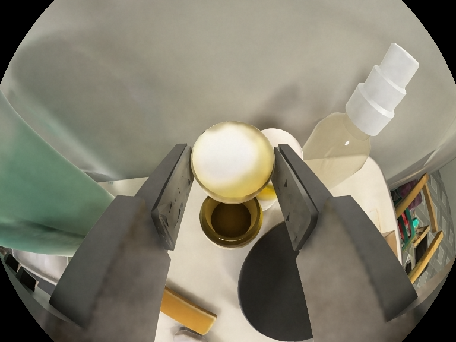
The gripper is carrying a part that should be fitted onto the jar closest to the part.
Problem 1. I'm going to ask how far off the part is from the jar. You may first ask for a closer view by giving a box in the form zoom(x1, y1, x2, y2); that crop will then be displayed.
zoom(130, 100, 310, 280)
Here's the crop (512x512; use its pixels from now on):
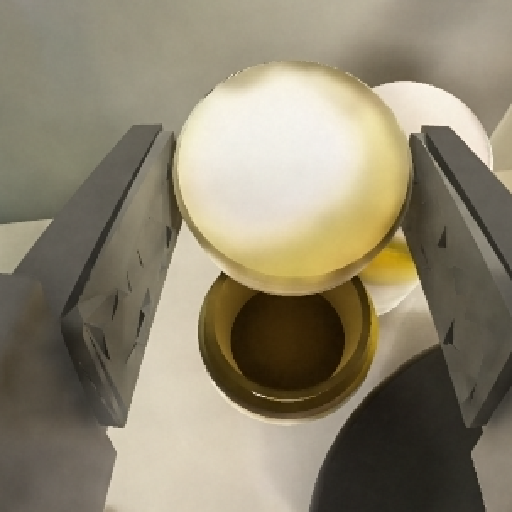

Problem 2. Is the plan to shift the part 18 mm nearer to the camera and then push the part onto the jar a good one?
Not yet. Tilt the part's tail end 10 degrees further from the camera, pivoting on its leading end. Then make that move, and push it straight on.

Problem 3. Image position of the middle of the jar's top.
(288, 316)

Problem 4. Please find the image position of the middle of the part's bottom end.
(291, 192)

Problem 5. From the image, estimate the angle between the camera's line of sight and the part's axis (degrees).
17 degrees

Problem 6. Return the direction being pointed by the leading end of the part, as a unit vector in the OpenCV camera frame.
[0.00, 0.27, 0.96]

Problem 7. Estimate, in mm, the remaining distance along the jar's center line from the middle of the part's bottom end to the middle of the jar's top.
Can't tell exactly when looking along the axis: roughly 2 to 13 mm. A side view would settle it.

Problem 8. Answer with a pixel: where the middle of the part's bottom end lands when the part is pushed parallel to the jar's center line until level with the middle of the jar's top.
(290, 214)

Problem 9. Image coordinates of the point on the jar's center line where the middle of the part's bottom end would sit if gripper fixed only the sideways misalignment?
(288, 304)

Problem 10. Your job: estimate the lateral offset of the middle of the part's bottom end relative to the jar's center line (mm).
18 mm
